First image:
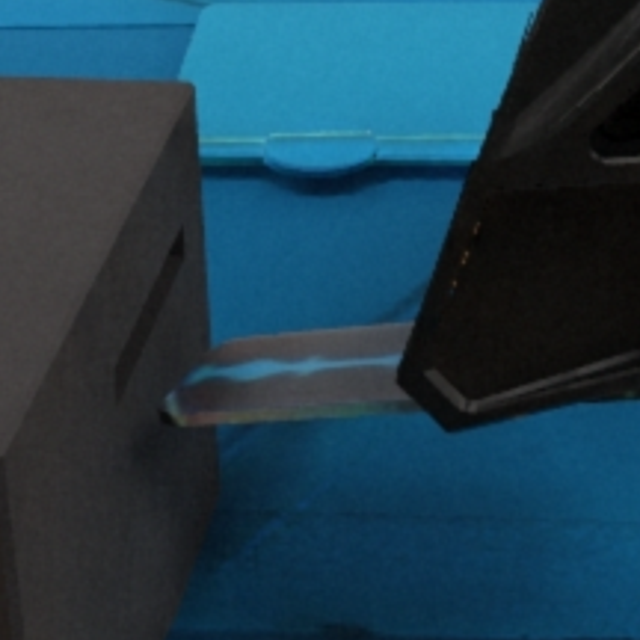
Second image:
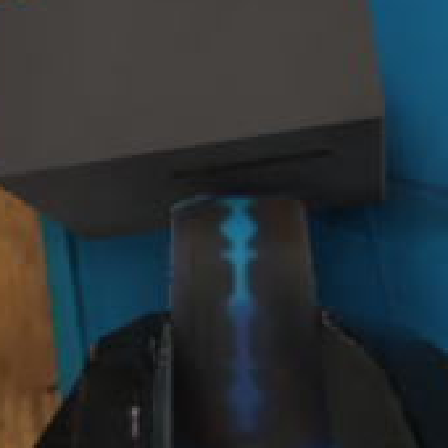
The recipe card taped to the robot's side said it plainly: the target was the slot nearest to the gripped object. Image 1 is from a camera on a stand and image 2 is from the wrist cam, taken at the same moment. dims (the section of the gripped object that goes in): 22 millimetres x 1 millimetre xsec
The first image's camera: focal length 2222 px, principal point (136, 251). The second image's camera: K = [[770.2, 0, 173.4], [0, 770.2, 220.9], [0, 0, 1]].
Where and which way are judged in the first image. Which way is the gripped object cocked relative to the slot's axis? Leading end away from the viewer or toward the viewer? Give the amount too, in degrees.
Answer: 6 deg away

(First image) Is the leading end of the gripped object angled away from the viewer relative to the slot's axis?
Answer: yes

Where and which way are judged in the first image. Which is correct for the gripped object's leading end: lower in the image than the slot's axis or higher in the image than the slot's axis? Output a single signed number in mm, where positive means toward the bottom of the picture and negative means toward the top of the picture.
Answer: +5

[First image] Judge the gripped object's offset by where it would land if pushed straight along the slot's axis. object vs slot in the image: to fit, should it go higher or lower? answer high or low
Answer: high

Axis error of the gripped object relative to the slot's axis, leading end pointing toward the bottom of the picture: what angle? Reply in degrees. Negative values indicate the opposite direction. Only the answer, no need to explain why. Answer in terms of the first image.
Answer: +7

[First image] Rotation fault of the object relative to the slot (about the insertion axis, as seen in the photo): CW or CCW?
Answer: CW
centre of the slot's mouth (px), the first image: (151, 310)
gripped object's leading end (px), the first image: (185, 380)
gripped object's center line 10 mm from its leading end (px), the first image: (307, 372)
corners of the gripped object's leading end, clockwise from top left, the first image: (217, 339), (219, 350), (149, 426), (147, 413)
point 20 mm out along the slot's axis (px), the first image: (402, 324)
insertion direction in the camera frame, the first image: [-0.97, -0.05, 0.24]
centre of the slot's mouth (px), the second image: (249, 164)
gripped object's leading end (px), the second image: (237, 195)
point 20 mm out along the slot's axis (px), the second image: (262, 295)
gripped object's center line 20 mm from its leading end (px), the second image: (242, 318)
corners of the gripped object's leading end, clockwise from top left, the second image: (175, 194), (300, 193), (300, 196), (175, 197)
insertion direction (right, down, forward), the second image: [-0.06, -0.96, 0.28]
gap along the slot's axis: 3 mm
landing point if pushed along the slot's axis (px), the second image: (236, 176)
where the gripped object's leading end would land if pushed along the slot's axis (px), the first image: (147, 378)
